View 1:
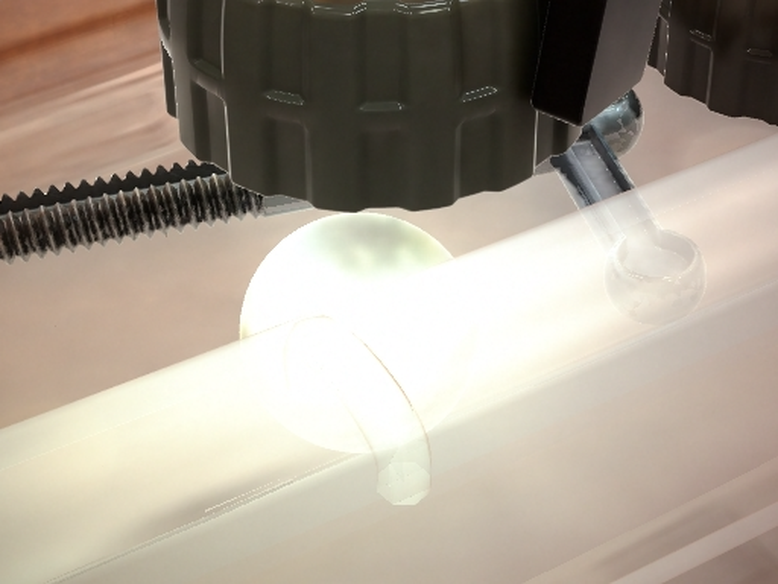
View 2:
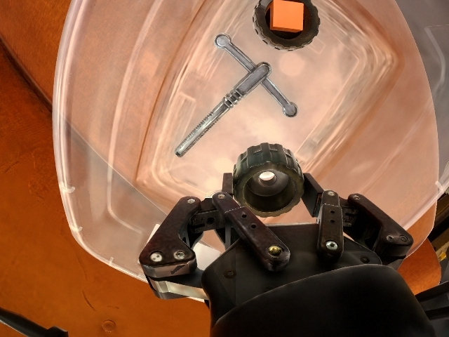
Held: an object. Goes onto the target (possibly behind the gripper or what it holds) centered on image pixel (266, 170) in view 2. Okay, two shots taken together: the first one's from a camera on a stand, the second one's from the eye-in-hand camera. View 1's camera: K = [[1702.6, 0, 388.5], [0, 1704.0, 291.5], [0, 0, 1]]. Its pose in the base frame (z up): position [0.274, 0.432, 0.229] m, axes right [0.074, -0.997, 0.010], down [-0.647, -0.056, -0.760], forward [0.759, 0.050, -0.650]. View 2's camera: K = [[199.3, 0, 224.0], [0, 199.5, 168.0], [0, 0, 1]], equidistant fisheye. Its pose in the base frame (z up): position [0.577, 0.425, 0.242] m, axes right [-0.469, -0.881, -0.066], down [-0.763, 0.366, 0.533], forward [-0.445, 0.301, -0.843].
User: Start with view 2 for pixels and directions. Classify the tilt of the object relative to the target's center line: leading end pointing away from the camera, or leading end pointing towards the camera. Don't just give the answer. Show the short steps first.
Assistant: Leading end at x=266, y=172
20 mm back along its center line: x=268, y=185
If it were straight, that would be at x=269, y=186
The difference has a component of 0.5 px towards the camera
At about 0.95 px/mm, that's 0.5 / 0.95 = 0.5 mm
Its tail end leans asin(0.5 / 20) = 1° that way, so its leading end points away from the camera
=> Away

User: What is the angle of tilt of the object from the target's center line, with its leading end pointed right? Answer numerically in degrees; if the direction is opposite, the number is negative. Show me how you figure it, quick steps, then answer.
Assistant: Leading end at x=266, y=172
20 mm back along its center line: x=268, y=185
If it were straight, that would be at x=269, y=186
The difference has a component of 0.6 px left
At about 1.21 px/mm, that's 0.6 / 1.21 = 0.5 mm
Its tail end leans asin(0.5 / 20) = 1° that way, so its leading end points right
=> 1

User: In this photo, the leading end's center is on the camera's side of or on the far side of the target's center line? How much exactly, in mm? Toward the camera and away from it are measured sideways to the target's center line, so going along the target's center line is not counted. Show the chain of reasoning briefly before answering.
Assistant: View 2: leading end at x=266, y=172, target at x=266, y=170
View 1: leading end at x=379, y=93, target at x=360, y=240
Let g be the gap along the axis, d the offset away from view 2's camera, and s the offset to the right in view 2
s ≈ -0.1 mm
In view 2 it looks 2.6 mm out along the axis: 0.55 g + 0.83 d = 2.6
In view 1 it looks 21.0 mm out along the axis: 0.78 g - 0.6 d - 0.18 s = 21.0
Solving: g = 19.4 mm, d = -9.7 mm
=> Camera's side, 9.7 mm
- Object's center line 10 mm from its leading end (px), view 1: x=378, y=32
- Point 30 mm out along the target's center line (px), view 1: x=359, y=66
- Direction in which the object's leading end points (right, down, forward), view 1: [0.01, 0.78, 0.62]
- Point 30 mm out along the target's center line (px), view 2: x=269, y=188
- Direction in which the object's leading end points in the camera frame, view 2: [0.10, -0.52, 0.85]
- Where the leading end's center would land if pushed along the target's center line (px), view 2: x=264, y=162
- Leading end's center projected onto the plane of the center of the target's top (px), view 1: x=378, y=201

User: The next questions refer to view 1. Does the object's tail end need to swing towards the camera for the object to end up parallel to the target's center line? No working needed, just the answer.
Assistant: Yes

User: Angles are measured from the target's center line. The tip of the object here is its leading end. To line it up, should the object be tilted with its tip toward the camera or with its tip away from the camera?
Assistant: Tilt it 2° with its tip away from the camera.
